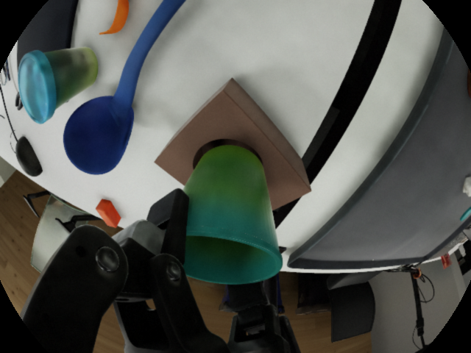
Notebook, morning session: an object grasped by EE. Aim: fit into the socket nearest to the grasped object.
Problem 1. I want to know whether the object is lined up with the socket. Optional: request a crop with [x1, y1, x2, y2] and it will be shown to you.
[160, 100, 400, 340]
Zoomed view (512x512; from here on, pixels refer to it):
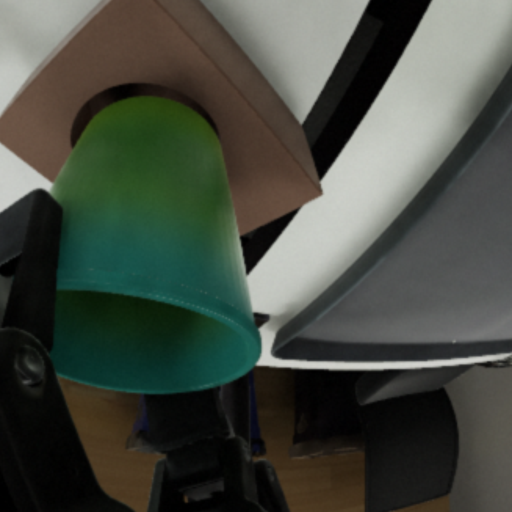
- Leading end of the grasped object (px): (151, 155)
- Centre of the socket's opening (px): (144, 150)
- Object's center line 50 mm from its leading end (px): (132, 267)
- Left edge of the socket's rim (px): (70, 136)
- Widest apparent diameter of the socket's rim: 152 px
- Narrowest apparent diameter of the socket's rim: 118 px
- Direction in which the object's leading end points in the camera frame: [0.08, -0.64, 0.77]
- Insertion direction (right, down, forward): [0.09, -0.65, 0.75]
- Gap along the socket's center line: 3.2 mm

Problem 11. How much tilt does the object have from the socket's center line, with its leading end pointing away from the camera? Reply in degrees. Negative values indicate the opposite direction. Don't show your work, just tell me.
+1

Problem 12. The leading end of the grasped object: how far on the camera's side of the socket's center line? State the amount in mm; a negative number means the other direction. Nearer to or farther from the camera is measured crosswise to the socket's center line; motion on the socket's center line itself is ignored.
+1.1

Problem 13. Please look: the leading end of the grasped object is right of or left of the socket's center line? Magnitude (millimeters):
Right, 2.7 mm

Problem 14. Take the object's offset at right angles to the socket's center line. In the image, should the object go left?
Yes
